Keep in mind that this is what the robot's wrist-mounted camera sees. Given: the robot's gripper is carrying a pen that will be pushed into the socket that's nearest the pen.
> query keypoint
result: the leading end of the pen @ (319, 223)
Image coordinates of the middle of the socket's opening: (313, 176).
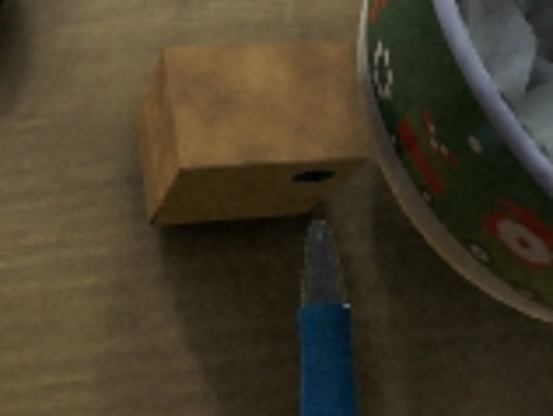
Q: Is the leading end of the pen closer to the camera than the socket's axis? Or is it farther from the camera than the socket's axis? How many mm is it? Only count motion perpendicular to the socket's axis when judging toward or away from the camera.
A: Hard to tell from this view: probably between 17 mm closer and 5 mm closer. A closer look or another angle would help.
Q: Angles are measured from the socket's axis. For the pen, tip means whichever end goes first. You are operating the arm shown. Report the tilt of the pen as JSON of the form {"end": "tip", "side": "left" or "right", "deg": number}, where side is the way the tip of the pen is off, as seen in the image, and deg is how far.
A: {"end": "tip", "side": "right", "deg": 5}
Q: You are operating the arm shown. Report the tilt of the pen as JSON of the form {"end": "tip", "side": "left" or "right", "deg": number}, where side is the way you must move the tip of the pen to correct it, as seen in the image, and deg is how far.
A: {"end": "tip", "side": "left", "deg": 5}
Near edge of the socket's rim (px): (312, 170)
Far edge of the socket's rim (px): (314, 182)
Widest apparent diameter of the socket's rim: 47 px
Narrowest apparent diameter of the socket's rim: 12 px
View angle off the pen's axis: 76°
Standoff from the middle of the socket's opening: 12 mm
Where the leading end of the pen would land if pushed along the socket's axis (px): (310, 167)
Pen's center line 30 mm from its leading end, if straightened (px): (340, 372)
